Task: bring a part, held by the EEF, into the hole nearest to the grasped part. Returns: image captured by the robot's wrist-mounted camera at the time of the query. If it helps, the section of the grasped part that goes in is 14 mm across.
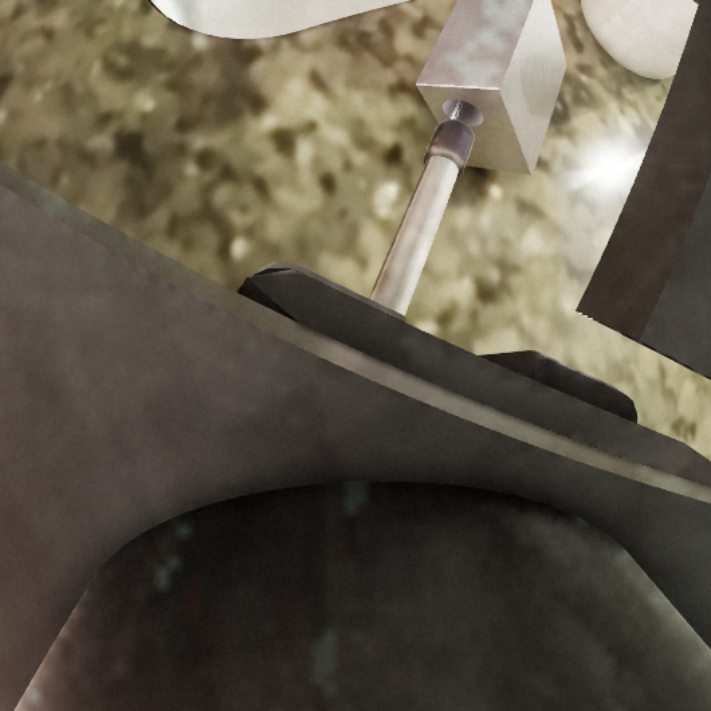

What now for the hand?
Swing the part's back end 14 degrees away from the viewer, pivoting on its leading end. Move the part 4.2 mm toward the viewer. Then guide it straight in.
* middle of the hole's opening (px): (462, 113)
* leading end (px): (455, 132)
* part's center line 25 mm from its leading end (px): (435, 184)
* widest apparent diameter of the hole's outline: 43 px
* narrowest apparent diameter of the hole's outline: 23 px
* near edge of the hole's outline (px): (467, 102)
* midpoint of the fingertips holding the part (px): (353, 382)
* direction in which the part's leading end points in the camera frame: [0.32, -0.80, 0.51]
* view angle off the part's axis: 46 degrees
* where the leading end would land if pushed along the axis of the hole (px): (461, 119)
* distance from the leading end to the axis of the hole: 4.2 mm
